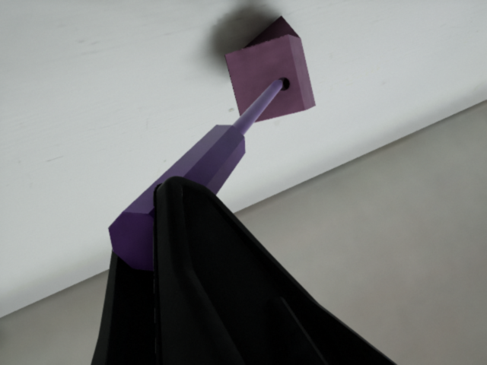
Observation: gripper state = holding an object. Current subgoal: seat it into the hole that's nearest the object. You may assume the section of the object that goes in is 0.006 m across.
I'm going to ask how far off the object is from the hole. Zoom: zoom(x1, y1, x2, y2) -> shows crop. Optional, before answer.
zoom(220, 20, 320, 120)
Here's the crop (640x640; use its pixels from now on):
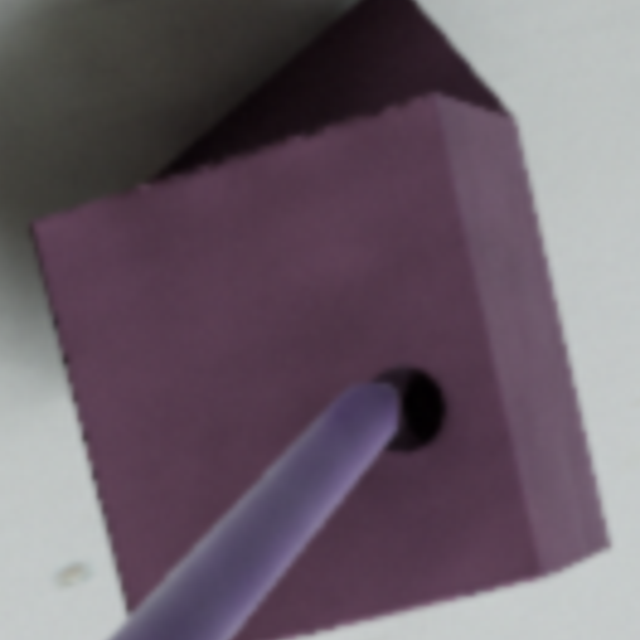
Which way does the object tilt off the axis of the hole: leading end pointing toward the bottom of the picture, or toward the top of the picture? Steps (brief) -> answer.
Leading end at (387, 391)
50 mm back along its center line: (287, 505)
If it were straight, that would be at (229, 407)
The difference has a component of 97.8 px toward the bottom of the picture
At about 12.99 px/mm, that's 97.8 / 12.99 = 7.5 mm
Its rear end leans asin(7.5 / 50) = 9° that way, so its leading end points toward the top of the picture
Final answer: Up
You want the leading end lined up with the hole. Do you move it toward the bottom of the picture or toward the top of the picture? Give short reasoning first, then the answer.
Leading end at (387, 391), hole at (403, 409)
Gap along the axis ≈ 3.3 mm
Pushed straight in, it lands at (395, 390)
Its miss has a component of 18.9 px toward the top of the picture
Scale that way ≈ 10.62 px/mm
Offset = 18.9 / 10.62 = 1.8 mm
Final answer: Down
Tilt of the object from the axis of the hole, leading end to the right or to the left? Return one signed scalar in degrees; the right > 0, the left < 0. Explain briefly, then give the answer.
Leading end at (387, 391)
50 mm back along its center line: (287, 505)
If it were straight, that would be at (229, 407)
The difference has a component of 56.7 px to the right
At about 12.17 px/mm, that's 56.7 / 12.17 = 4.7 mm
Its rear end leans asin(4.7 / 50) = 5° that way, so its leading end points to the left
Final answer: -5
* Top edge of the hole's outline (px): (404, 365)
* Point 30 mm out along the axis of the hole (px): (318, 420)
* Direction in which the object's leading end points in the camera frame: [0.24, -0.40, 0.89]
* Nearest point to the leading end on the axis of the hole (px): (394, 410)
